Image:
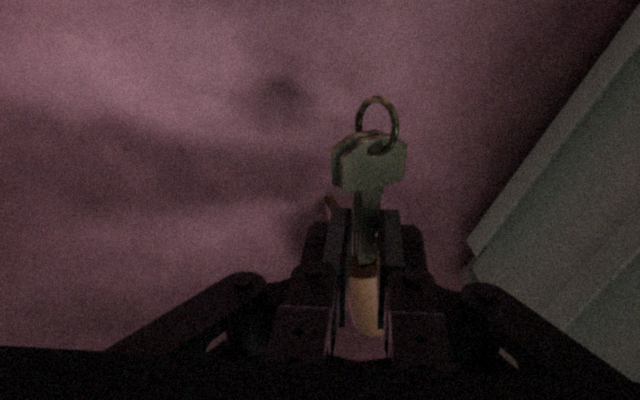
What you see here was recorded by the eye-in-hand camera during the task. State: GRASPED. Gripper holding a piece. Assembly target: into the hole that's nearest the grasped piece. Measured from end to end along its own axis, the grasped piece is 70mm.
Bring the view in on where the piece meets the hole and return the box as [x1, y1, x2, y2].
[300, 180, 430, 310]
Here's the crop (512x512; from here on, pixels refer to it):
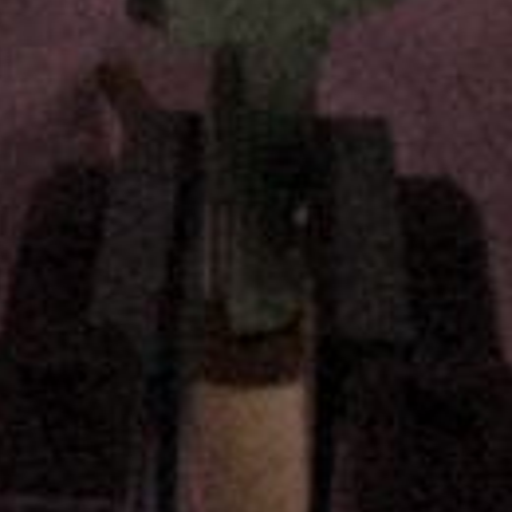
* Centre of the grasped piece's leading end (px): (247, 309)
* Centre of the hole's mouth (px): (258, 310)
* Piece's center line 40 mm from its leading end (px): (261, 12)
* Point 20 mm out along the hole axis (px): (232, 160)
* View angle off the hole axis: 42°
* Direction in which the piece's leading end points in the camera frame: [0.03, 0.66, 0.75]
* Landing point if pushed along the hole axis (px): (253, 339)
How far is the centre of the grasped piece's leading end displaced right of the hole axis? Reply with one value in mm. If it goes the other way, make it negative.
-0.9
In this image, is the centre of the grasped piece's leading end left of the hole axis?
Yes
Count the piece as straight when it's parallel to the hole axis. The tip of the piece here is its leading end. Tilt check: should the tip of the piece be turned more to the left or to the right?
right
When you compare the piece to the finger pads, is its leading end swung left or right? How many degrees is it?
Left, 1°
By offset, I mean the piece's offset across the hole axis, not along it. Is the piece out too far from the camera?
No
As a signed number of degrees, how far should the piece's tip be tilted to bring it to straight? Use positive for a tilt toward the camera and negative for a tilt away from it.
+7°
